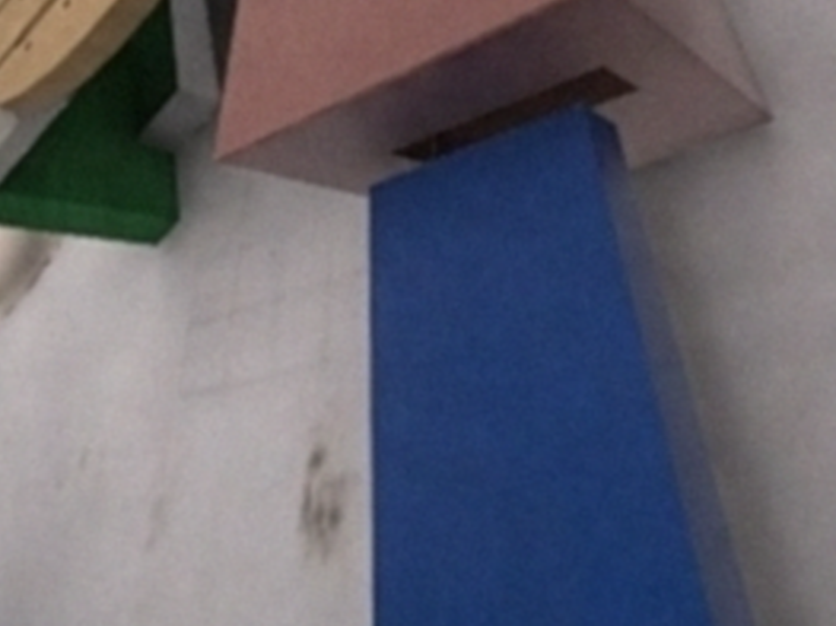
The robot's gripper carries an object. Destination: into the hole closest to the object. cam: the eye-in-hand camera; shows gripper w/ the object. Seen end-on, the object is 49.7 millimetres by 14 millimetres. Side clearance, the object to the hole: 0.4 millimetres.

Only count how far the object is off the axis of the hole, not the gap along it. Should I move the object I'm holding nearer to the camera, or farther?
I should move it nearer.

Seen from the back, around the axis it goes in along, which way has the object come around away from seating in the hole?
Clockwise

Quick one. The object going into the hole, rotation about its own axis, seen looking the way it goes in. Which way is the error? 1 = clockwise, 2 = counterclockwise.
1

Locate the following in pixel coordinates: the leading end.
(487, 155)

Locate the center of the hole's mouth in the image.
(508, 122)

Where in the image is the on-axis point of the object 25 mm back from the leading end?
(507, 305)

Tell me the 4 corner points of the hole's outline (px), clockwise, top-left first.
(387, 153), (603, 65), (641, 89), (434, 167)

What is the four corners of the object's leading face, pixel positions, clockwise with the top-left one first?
(366, 185), (583, 102), (616, 123), (410, 197)

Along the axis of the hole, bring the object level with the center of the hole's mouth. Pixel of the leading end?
(484, 133)

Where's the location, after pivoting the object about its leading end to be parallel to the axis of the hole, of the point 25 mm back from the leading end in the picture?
(504, 305)

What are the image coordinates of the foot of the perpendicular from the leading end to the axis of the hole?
(511, 145)
